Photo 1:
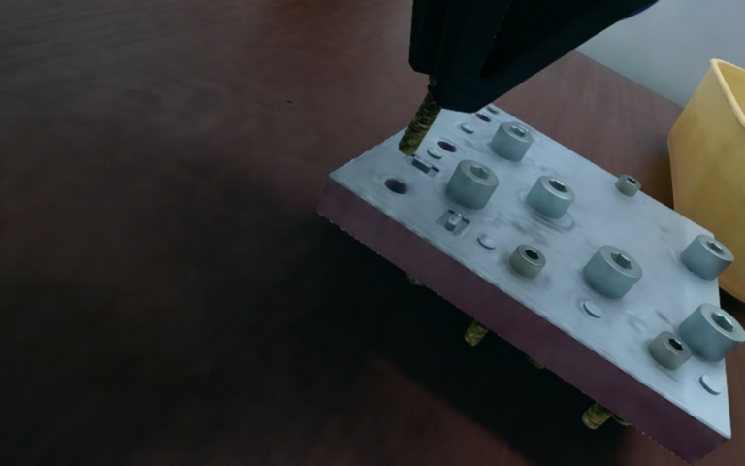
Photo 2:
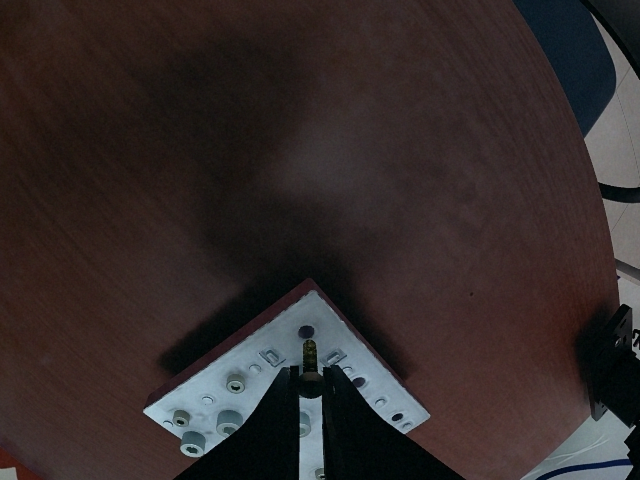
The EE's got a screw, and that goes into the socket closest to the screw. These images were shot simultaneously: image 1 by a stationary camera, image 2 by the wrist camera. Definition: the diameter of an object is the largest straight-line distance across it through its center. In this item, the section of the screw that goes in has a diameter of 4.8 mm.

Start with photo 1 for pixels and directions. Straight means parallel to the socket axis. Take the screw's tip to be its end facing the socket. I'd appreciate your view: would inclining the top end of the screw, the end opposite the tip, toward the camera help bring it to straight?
No
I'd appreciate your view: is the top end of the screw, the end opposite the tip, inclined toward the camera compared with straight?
Yes
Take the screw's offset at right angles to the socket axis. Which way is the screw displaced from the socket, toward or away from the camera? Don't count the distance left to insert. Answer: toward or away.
toward
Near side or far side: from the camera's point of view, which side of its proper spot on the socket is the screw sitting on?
Near side
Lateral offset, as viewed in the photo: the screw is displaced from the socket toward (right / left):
Left
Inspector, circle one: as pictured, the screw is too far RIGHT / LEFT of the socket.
Left
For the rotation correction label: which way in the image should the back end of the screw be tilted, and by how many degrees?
Left, 4.5°
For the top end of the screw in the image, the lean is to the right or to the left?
right
